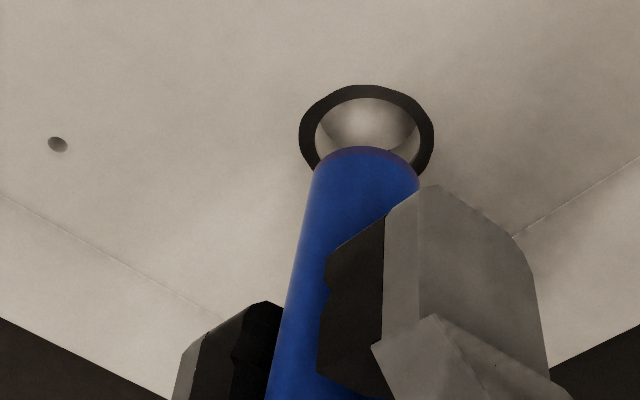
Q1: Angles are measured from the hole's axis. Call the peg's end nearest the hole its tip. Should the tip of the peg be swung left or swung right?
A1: It should be swung left.
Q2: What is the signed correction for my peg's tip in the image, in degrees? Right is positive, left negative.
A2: -4.0°
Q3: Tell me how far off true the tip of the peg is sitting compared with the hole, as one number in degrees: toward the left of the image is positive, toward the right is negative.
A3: -4.0°
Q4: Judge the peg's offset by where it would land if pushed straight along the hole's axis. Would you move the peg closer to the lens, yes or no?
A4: No
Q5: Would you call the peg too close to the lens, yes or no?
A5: Yes
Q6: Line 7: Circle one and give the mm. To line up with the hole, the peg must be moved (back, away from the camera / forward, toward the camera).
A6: Back, away from the camera, 1.5 mm
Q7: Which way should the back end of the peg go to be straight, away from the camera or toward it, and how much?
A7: Toward the camera, 2.7 degrees.
